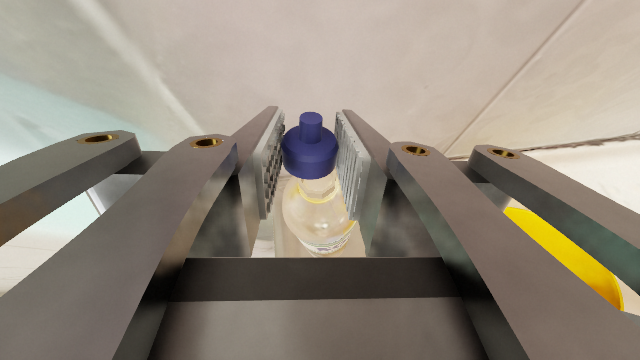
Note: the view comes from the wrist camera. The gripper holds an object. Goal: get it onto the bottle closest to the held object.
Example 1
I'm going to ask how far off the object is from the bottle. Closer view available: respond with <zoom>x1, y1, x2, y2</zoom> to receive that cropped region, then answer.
<zoom>240, 100, 380, 240</zoom>
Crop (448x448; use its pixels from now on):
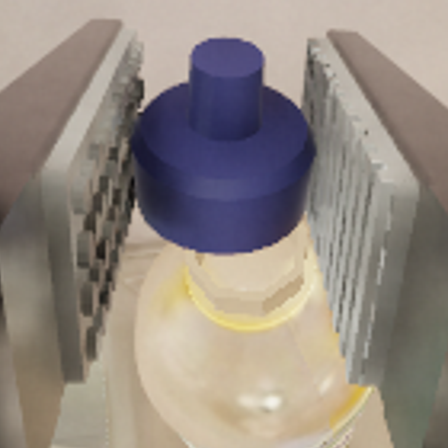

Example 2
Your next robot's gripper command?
Tilt the object's back end 8.8 deg left and 15.5 deg towards the camera, pivoting on its leading end. Move the object 2 mm right and 3 mm towards the camera. Then guide it straight on.

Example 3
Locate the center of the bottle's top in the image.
x=247, y=244

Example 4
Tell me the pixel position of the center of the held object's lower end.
x=222, y=191

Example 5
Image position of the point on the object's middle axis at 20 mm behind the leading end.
x=226, y=71

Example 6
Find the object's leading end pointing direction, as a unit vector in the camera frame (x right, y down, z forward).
[-0.06, 0.67, 0.74]

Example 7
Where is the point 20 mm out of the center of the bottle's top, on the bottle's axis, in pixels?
x=238, y=177

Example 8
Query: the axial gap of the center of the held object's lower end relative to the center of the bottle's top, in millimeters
12 mm

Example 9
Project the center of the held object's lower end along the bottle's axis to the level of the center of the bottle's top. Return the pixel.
x=229, y=228

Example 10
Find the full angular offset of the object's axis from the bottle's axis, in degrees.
17.8 deg
